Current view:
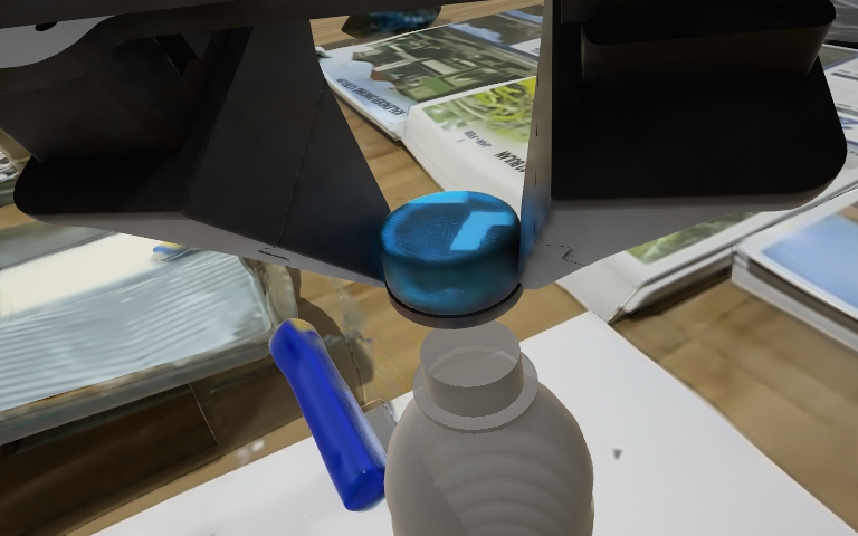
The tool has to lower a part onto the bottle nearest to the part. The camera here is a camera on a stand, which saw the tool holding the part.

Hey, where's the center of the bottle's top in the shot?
(469,349)

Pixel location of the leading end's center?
(455,282)

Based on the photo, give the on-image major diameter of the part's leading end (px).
138 px

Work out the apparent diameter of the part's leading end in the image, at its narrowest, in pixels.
85 px

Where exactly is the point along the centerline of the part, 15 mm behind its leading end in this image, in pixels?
(449,227)

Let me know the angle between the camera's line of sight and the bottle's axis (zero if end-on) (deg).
46°

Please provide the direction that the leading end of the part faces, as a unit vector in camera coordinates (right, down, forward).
[0.12, 0.80, 0.59]

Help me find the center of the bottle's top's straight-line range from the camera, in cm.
14.7 cm

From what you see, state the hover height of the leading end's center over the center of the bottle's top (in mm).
24.2 mm

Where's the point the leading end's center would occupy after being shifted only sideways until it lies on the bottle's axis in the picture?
(462,275)

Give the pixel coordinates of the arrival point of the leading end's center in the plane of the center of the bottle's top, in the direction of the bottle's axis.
(463,356)

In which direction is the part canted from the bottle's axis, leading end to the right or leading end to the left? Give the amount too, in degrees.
0°

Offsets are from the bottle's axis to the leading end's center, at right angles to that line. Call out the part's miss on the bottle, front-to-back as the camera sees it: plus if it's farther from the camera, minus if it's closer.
-2.4 mm

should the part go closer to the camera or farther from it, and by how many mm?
farther from the camera, 2.4 mm

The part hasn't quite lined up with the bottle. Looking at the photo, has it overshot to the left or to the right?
It has overshot to the left.

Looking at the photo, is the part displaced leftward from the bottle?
Yes
